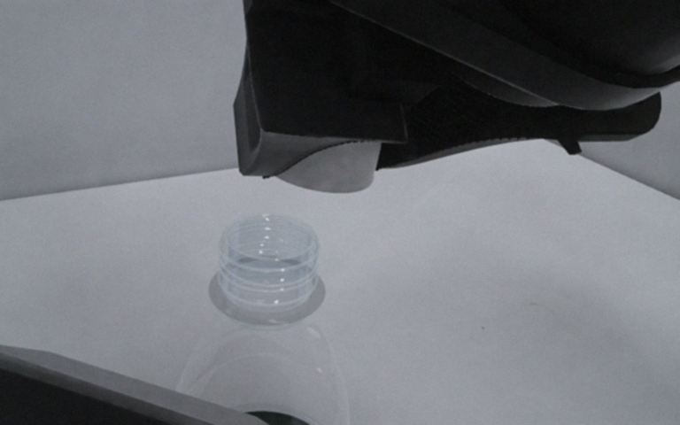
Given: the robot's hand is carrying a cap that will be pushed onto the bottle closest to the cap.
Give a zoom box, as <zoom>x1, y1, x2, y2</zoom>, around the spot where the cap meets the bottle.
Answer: <zoom>160, 50, 430, 320</zoom>
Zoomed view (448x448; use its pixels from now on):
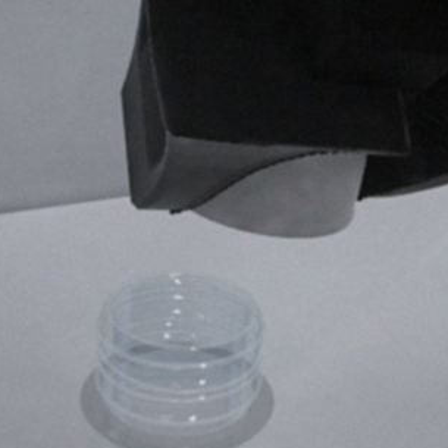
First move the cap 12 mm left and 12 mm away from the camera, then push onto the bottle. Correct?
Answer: No. That move goes the wrong way. Tilt the cap's top 6° left, pivoting on its leading end. Move the cap 12 mm left and 12 mm towards the camera. Then slide it straight on.
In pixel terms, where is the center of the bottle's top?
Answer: (182, 305)
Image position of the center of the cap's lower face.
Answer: (261, 196)
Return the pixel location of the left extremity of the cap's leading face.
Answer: (166, 179)
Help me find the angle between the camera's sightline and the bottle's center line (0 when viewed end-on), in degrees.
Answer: 60°
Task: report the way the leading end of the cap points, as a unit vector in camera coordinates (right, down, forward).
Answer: [-0.20, 0.88, 0.43]
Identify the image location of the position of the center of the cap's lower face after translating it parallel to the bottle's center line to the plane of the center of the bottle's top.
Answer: (254, 274)
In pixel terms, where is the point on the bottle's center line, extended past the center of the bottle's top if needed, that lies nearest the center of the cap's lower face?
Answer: (186, 222)
